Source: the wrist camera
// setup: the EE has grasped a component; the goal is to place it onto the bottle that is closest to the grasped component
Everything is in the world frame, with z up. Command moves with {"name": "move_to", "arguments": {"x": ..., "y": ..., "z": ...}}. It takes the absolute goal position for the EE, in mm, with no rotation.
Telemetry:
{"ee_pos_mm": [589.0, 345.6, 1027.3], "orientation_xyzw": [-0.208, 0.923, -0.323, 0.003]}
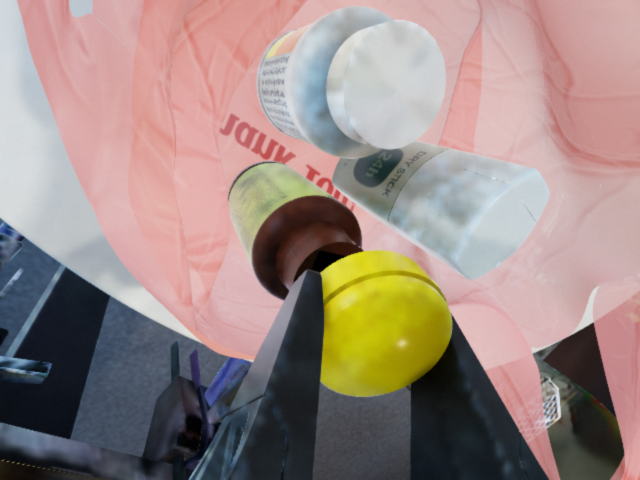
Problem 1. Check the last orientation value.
[-0.208, 0.923, -0.323, 0.003]
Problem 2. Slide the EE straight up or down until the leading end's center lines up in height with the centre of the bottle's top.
{"name": "move_to", "arguments": {"x": 589.0, "y": 345.6, "z": 1001.0}}
